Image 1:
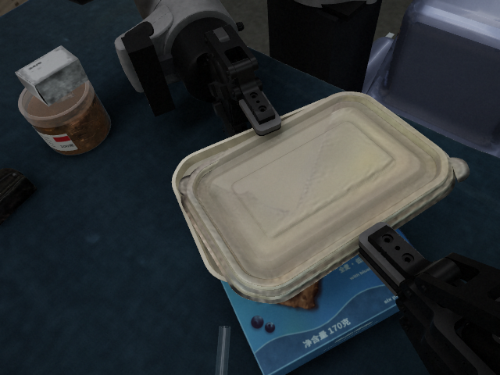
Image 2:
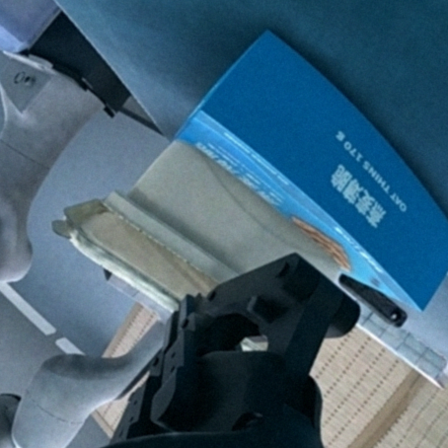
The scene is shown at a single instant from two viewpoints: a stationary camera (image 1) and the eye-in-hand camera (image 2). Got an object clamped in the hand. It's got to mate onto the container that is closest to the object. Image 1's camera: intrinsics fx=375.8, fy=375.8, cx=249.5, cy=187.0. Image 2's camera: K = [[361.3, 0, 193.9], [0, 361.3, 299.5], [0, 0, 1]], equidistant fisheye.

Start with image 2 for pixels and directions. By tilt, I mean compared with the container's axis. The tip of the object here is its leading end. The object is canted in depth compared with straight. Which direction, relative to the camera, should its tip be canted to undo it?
Away from the camera
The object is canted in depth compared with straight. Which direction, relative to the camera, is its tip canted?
Toward the camera
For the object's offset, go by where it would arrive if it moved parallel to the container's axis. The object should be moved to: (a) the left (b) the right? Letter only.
b
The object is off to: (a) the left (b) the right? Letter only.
a
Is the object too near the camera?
Yes
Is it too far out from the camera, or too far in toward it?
Too far in toward the camera, 17 mm.
